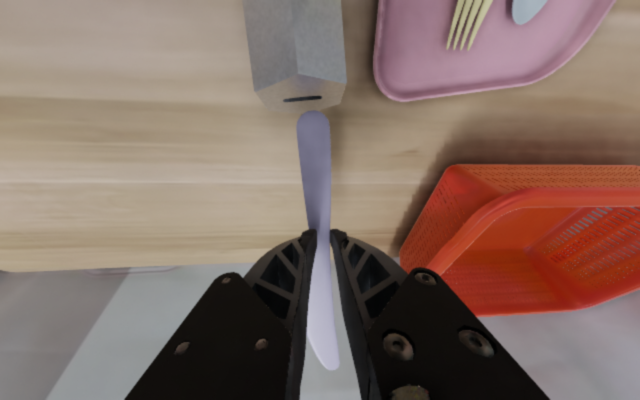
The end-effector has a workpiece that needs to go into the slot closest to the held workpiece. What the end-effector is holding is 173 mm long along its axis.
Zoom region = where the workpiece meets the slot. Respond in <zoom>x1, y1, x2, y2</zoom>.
<zoom>230, 60, 400, 230</zoom>
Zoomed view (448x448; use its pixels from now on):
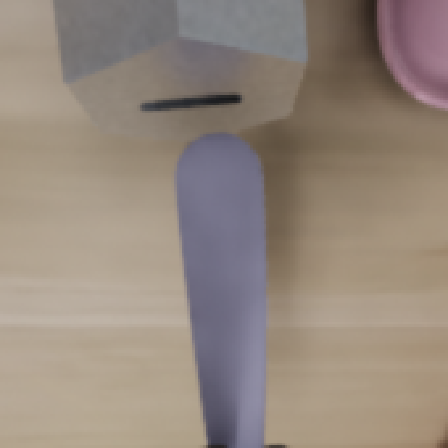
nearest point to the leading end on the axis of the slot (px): (194, 133)
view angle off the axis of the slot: 69 degrees
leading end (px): (218, 133)

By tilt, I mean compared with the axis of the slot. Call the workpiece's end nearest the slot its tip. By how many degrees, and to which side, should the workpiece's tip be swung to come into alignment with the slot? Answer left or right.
3 degrees, left
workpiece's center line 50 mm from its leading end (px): (226, 359)
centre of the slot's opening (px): (191, 102)

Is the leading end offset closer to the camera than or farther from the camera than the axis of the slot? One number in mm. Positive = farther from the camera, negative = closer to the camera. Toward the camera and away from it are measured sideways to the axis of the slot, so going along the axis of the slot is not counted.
1.8

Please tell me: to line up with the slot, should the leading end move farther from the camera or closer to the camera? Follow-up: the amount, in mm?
closer, 1.8 mm
